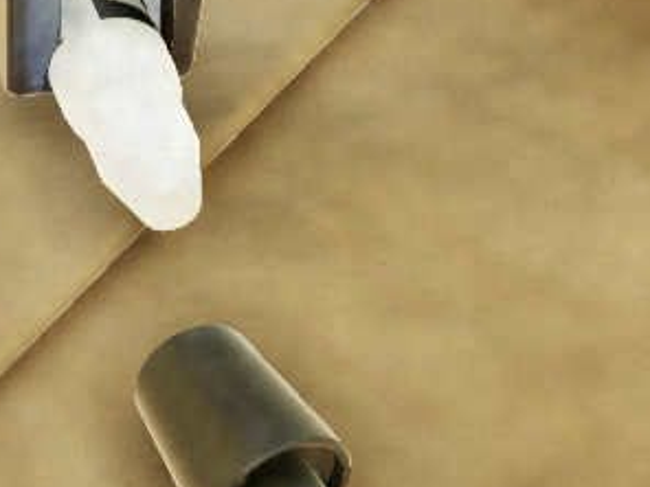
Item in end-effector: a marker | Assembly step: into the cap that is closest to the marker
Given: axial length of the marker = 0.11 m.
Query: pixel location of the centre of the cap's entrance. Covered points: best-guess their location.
(190, 372)
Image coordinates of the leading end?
(172, 210)
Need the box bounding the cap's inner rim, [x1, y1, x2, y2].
[135, 325, 243, 417]
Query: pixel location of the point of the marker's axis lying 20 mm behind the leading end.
(126, 106)
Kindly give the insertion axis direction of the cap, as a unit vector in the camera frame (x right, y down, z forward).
[0.55, 0.66, -0.52]
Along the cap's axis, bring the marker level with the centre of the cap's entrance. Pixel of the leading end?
(267, 333)
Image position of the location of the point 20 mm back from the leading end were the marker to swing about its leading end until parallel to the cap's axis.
(109, 127)
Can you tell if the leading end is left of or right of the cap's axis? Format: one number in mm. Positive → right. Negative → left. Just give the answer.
10.5
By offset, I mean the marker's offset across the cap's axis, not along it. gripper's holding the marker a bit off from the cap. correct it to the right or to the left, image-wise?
to the left
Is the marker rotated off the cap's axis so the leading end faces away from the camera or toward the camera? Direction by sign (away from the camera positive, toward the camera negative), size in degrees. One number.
4.8
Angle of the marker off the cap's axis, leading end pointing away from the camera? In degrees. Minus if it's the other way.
4.8
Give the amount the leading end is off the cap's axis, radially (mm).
10.8
